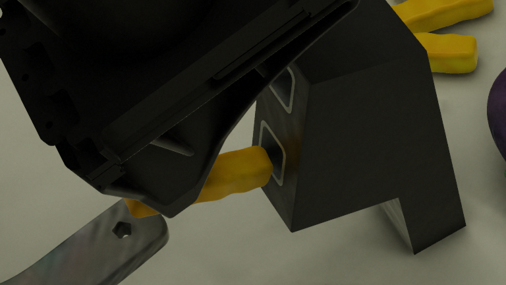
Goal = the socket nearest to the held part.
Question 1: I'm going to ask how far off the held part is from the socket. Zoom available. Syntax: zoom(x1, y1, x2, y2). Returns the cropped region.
zoom(190, 90, 310, 210)
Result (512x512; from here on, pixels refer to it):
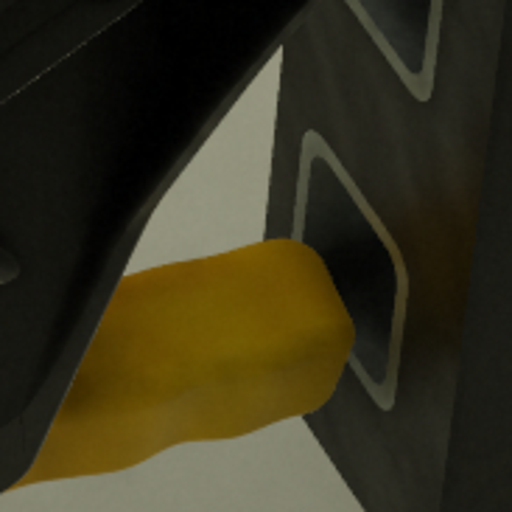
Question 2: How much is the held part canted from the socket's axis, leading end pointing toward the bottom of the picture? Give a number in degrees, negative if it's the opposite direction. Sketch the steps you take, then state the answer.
Leading end at (327, 319)
20 mm back along its center line: (112, 373)
If it were straight, that would be at (111, 388)
The difference has a component of 13.9 px toward the top of the picture
At about 12.27 px/mm, that's 13.9 / 12.27 = 1.1 mm
Its back end leans asin(1.1 / 20) = 3° that way, so its leading end points toward the bottom of the picture
=> +3
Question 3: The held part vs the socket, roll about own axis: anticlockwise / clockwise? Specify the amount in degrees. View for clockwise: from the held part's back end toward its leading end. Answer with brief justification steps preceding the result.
Across its leading end, its midline runs from (301, 269) to (353, 370)
Matched to the socket, that would run from (299, 277) to (356, 362)
So it's rolled about 11° clockwise
=> Clockwise, 11°
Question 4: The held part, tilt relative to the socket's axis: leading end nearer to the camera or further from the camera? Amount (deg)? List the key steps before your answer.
If it were straight, the held part would be seen about 69° from end-on
It's seen about 65° from end-on
Its back end leans 69 - 65 = 4° nearer to the camera, so its leading end points further from the camera
=> Further, 4°
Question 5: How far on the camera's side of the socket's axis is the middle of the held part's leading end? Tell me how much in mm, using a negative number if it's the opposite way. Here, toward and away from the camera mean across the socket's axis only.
-2.6
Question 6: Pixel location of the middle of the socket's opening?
(348, 269)
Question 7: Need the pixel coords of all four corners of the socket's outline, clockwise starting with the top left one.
(312, 140), (399, 265), (383, 397), (298, 273)
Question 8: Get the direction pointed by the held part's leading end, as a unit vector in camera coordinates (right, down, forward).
[0.89, -0.21, 0.41]
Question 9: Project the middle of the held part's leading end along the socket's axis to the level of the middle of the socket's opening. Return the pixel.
(349, 312)
